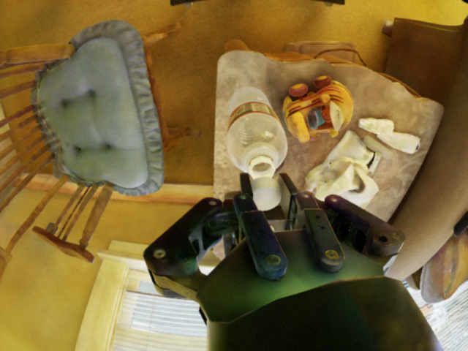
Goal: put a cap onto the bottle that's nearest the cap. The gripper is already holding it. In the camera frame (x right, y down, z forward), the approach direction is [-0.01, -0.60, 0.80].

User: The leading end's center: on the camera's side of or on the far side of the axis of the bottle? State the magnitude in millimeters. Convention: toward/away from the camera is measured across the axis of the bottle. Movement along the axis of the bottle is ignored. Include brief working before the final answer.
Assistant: Leading end at (262, 190), bottle at (262, 171)
Gap along the axis ≈ 18.1 mm
Pushed straight on, it lands at (260, 177)
Its miss has a component of 5.1 px away from the camera
Scale that way ≈ 0.91 px/mm
Offset = 5.1 / 0.91 = 5.6 mm
Answer: Far side, 5.6 mm
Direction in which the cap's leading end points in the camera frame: [-0.02, -0.58, 0.82]
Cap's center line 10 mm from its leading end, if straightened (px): (264, 198)
